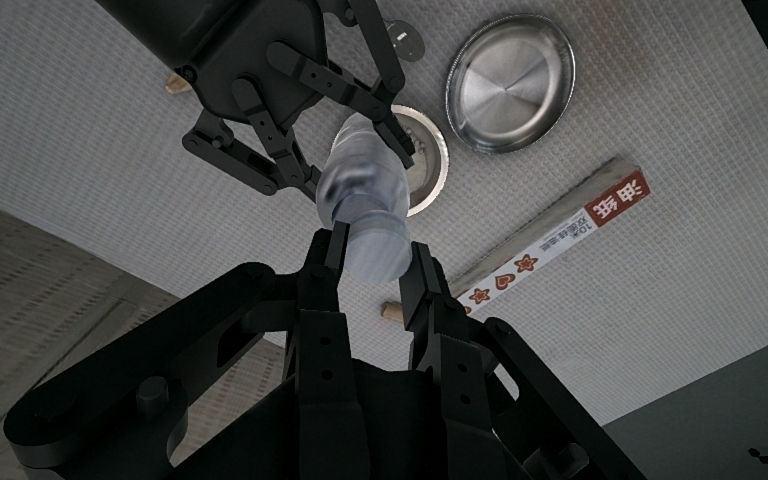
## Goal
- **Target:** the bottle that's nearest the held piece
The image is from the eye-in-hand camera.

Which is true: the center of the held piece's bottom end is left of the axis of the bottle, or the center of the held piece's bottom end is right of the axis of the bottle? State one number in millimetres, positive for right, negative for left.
8.4

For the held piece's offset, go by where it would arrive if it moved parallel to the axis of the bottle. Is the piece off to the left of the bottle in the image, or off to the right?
It's off to the right.

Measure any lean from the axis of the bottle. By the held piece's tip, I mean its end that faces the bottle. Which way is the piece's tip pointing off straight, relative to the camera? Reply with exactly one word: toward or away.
toward

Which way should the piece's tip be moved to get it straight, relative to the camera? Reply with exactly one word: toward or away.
away

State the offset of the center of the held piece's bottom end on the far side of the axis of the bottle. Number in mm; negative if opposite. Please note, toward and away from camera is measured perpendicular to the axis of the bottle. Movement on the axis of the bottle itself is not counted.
-0.7

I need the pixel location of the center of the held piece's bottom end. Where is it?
[377, 237]

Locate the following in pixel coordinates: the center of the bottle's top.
[360, 234]

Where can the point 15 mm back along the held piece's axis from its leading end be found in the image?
[376, 257]

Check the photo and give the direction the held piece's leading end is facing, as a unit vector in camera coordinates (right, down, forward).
[0.00, -0.59, 0.81]

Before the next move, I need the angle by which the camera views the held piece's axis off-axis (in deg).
36°

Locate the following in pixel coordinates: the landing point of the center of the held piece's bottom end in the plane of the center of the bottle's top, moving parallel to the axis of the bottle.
[377, 234]

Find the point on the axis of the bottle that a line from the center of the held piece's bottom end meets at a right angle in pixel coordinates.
[359, 238]
